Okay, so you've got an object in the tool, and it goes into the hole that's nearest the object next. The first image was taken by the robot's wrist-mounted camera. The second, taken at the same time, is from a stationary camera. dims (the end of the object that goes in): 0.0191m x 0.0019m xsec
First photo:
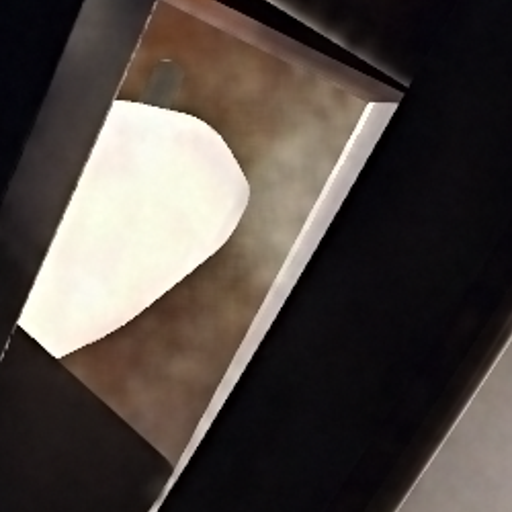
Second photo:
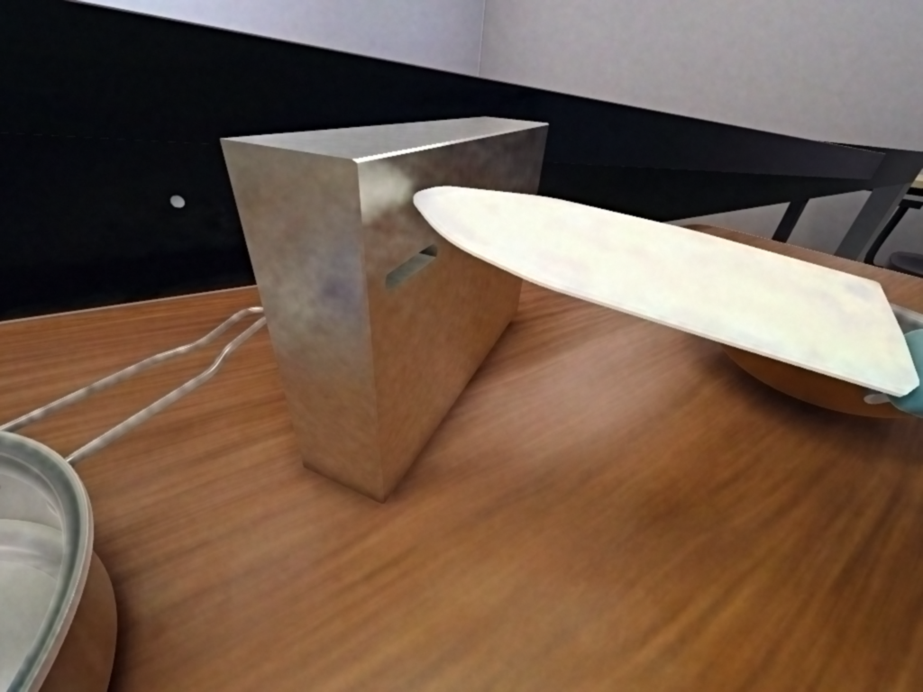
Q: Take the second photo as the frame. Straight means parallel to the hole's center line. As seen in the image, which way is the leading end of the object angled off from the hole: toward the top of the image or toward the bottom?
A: top
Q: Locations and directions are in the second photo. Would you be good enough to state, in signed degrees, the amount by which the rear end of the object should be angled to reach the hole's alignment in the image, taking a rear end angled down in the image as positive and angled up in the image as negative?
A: -6°
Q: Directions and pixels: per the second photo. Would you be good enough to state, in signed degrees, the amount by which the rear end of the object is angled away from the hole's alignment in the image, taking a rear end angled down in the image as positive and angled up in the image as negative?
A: +6°
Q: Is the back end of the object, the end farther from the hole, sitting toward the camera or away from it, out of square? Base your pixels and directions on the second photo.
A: Away from it
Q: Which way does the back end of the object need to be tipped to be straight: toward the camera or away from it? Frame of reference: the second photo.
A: The back end needs to be tipped toward the camera.
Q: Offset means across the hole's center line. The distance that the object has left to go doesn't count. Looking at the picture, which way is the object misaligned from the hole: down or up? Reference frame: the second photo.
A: Up
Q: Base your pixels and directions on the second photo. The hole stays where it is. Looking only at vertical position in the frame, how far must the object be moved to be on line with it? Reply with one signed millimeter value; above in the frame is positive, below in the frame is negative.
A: -12.6 mm
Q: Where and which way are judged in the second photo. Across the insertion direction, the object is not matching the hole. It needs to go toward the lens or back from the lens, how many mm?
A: Back from the lens, 6.3 mm.
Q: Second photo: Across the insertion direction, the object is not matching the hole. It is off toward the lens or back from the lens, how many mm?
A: Toward the lens, 6.3 mm.
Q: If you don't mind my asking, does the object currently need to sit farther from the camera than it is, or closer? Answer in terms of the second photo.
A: farther
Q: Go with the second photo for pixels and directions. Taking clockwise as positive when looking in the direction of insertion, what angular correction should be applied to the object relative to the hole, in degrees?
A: 18°
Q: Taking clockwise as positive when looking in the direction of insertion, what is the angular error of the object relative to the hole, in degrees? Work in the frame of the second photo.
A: -18°
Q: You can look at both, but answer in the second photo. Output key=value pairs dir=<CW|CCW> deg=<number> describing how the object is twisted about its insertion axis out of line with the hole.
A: dir=CCW deg=18
